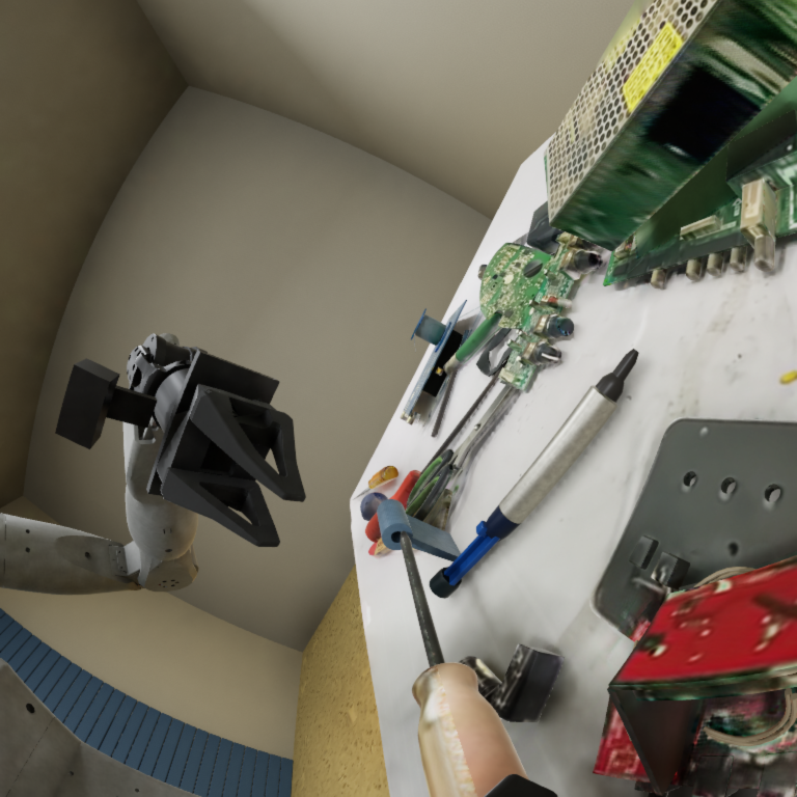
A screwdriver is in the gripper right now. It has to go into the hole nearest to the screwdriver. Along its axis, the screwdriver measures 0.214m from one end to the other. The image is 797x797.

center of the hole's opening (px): (397,537)
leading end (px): (403,533)
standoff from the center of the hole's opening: 0.4 mm
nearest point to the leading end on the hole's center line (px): (397,537)
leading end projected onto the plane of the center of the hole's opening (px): (403,532)
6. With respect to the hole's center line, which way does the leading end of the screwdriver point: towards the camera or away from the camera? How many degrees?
away, 1 deg
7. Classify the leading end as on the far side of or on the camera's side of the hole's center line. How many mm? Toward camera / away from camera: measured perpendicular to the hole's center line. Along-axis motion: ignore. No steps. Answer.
camera's side, 1.9 mm
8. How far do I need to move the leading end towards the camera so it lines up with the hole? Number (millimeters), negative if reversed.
-1.9
